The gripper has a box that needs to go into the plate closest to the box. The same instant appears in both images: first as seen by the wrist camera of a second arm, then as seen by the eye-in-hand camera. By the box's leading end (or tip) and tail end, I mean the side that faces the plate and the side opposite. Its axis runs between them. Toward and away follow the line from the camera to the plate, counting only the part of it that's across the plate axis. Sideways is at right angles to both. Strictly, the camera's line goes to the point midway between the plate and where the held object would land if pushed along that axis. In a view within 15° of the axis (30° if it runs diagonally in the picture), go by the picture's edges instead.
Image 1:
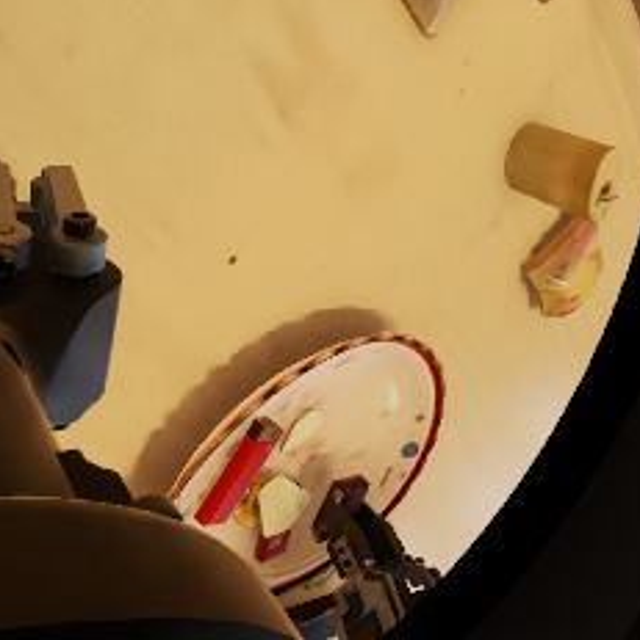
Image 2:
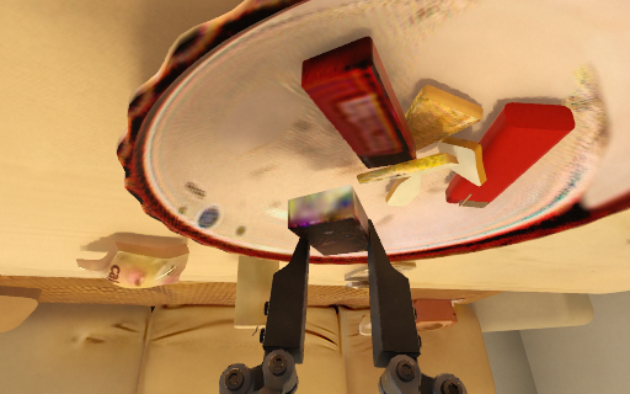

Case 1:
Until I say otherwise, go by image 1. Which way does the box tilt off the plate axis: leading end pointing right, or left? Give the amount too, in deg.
0°
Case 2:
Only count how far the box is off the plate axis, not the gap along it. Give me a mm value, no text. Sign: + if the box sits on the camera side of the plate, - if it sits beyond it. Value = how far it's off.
-30.8
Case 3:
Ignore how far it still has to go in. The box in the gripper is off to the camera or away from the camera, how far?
Away from the camera, 30.8 mm.
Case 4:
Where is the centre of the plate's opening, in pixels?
[310, 488]
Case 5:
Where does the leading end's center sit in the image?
[336, 503]
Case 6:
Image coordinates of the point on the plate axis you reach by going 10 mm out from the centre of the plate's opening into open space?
[317, 497]
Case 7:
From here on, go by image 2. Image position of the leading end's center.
[333, 213]
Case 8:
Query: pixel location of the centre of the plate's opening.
[395, 207]
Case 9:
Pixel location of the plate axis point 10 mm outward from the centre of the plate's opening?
[398, 227]
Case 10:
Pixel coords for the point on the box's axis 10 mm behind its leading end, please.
[334, 234]
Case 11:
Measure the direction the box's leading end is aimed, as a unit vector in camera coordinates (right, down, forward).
[-0.04, -0.90, 0.44]
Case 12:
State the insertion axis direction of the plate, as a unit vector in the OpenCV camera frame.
[-0.04, -0.90, 0.43]
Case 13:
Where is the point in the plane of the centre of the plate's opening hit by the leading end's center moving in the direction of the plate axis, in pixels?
[332, 203]
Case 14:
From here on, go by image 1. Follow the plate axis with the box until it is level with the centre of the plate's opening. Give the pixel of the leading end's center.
[332, 498]
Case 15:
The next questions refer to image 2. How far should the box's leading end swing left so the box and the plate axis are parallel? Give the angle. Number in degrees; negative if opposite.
0
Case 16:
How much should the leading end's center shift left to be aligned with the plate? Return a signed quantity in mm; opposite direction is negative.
-28.6
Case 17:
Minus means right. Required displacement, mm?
-28.6 mm
